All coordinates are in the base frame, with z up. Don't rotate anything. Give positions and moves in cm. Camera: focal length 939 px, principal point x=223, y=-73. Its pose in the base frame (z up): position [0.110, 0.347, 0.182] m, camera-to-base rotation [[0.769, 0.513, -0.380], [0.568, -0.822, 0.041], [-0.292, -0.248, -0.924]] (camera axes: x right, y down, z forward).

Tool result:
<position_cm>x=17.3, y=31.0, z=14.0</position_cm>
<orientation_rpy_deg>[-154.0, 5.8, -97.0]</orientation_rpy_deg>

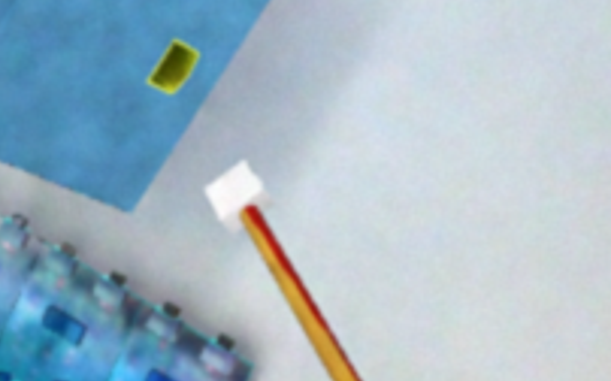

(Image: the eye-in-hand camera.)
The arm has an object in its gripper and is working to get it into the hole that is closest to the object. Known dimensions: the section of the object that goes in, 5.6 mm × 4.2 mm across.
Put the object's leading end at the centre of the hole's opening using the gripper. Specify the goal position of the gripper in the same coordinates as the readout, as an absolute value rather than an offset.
x=15.2, y=31.4, z=12.0
